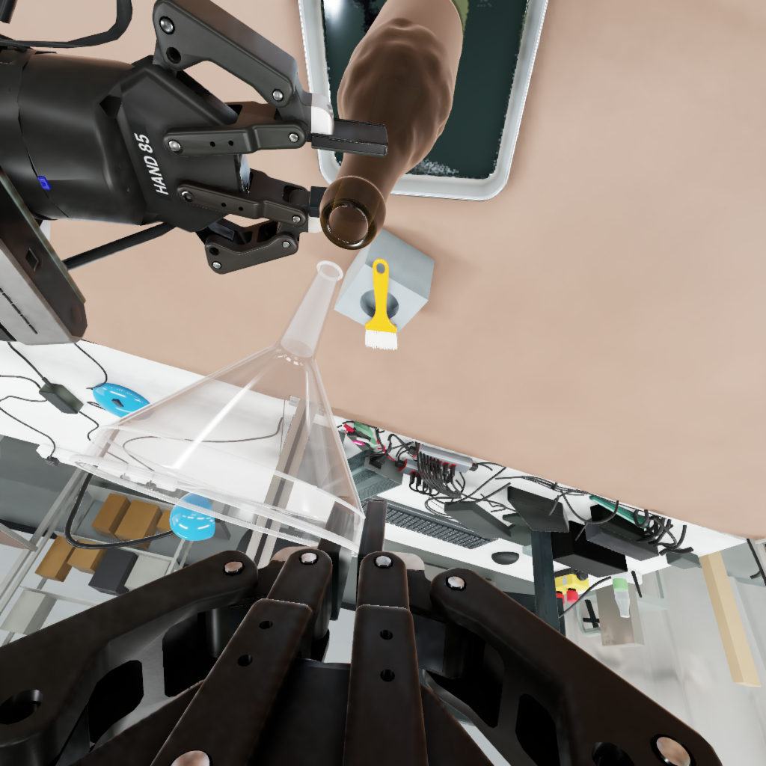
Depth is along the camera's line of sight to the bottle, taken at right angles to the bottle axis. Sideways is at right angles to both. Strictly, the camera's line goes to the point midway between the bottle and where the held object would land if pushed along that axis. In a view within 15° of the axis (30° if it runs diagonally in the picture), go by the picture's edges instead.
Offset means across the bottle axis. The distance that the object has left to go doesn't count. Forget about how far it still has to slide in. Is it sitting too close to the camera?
No

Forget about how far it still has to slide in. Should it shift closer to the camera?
Yes

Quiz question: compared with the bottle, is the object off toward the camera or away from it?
Away from it

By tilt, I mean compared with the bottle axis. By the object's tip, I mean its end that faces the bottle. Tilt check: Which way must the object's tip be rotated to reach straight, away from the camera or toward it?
The tip must be rotated 13° away from the camera.

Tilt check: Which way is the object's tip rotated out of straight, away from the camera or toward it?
The tip is rotated 13° toward the camera.

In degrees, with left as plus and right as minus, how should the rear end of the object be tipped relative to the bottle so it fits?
-2°

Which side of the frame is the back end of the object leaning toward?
Left

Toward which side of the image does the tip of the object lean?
Right
